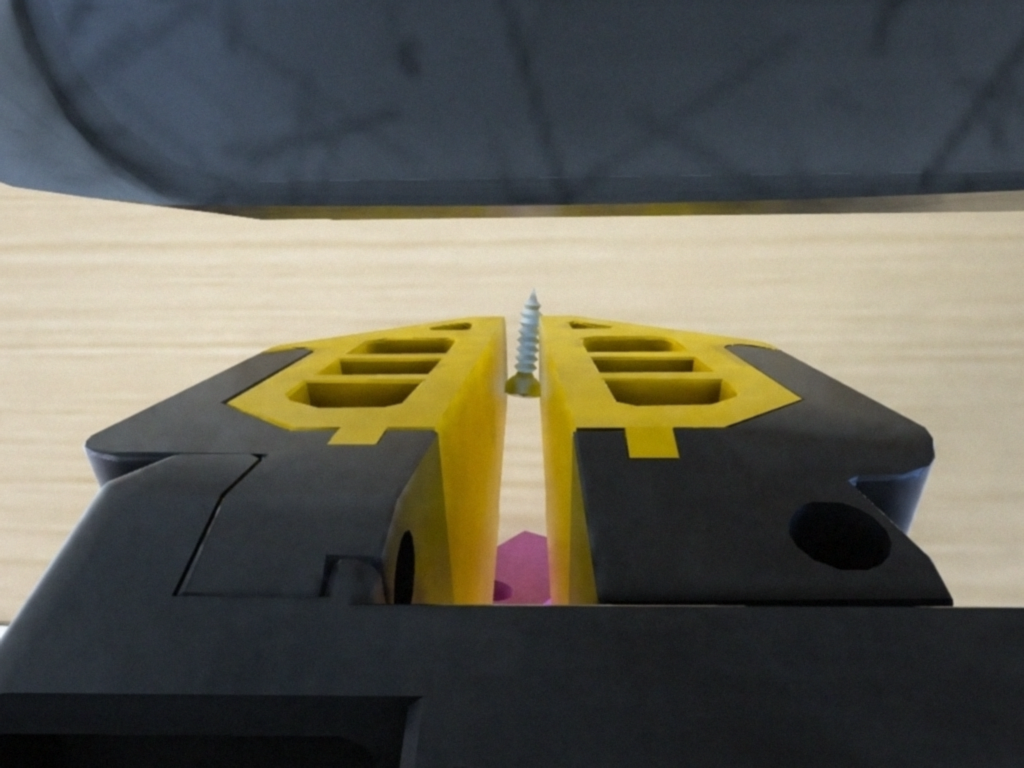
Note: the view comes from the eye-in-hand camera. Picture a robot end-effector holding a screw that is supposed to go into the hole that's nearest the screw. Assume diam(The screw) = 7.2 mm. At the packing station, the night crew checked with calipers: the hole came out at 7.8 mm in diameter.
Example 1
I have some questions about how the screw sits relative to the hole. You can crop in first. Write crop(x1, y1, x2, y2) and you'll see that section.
crop(210, 170, 680, 640)
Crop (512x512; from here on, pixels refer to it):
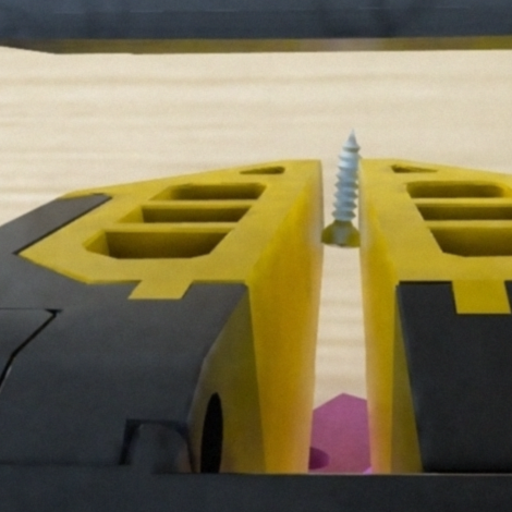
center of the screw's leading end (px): [340, 246]
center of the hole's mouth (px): [303, 457]
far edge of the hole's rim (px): [304, 445]
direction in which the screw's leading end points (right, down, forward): [-0.11, 0.98, 0.17]
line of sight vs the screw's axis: 79.3 degrees
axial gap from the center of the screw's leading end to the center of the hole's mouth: 29.5 mm
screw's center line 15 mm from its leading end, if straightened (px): [353, 139]
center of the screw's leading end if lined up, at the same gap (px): [328, 251]
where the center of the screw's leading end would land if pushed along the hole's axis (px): [315, 444]
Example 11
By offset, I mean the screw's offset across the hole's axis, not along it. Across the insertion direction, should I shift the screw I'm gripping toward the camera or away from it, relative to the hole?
I should shift it toward the camera.
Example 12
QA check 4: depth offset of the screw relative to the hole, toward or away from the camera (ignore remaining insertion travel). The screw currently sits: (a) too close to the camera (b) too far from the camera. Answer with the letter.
b
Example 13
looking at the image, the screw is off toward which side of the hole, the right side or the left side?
the right side
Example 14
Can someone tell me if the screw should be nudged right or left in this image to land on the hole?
It should be nudged left.
